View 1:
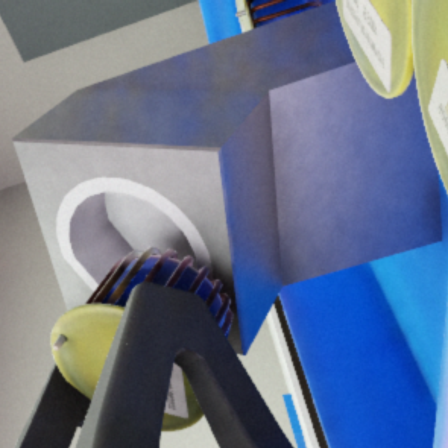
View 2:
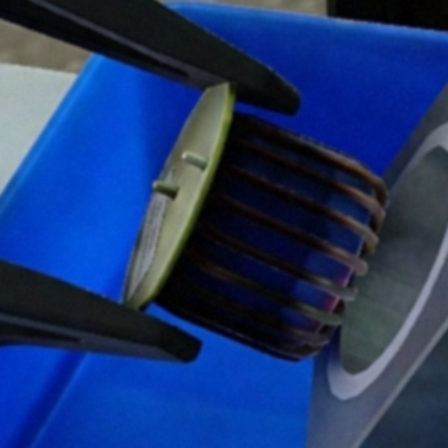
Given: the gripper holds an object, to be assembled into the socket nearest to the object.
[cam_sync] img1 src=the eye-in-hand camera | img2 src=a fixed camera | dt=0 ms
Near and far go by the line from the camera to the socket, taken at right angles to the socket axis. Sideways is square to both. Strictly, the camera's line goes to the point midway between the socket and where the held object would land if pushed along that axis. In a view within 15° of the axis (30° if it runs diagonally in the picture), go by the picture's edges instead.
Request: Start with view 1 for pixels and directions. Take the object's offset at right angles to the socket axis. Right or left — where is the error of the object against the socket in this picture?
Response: Right

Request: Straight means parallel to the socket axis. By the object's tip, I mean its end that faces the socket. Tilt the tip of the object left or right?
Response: Right

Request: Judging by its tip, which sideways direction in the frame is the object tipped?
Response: Left
